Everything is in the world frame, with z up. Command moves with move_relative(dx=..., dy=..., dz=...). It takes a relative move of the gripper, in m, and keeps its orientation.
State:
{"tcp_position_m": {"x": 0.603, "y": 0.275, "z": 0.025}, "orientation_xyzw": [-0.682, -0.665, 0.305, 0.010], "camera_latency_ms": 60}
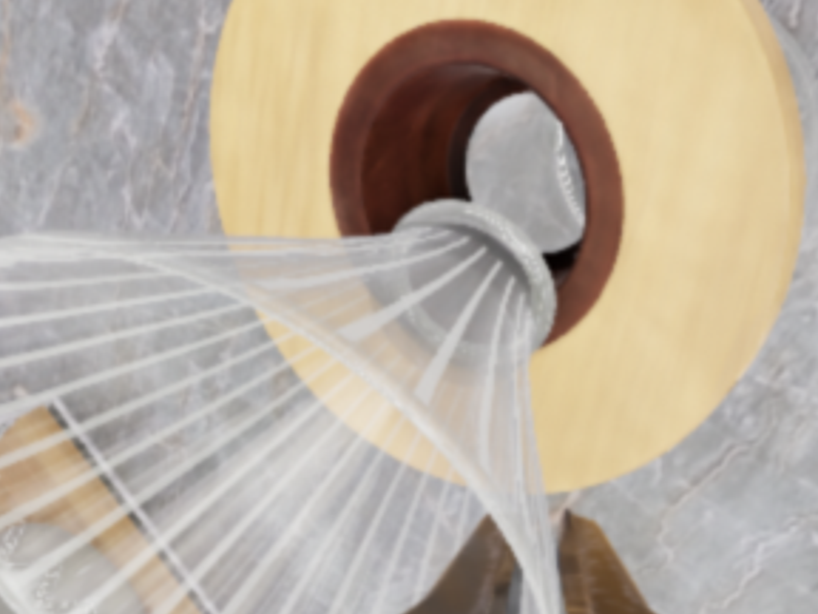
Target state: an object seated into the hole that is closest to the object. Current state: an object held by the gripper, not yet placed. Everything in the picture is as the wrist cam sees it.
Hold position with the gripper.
move_relative(dx=0.000, dy=0.000, dz=0.000)
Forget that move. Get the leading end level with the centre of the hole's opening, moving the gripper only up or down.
move_relative(dx=0.000, dy=0.000, dz=-0.008)
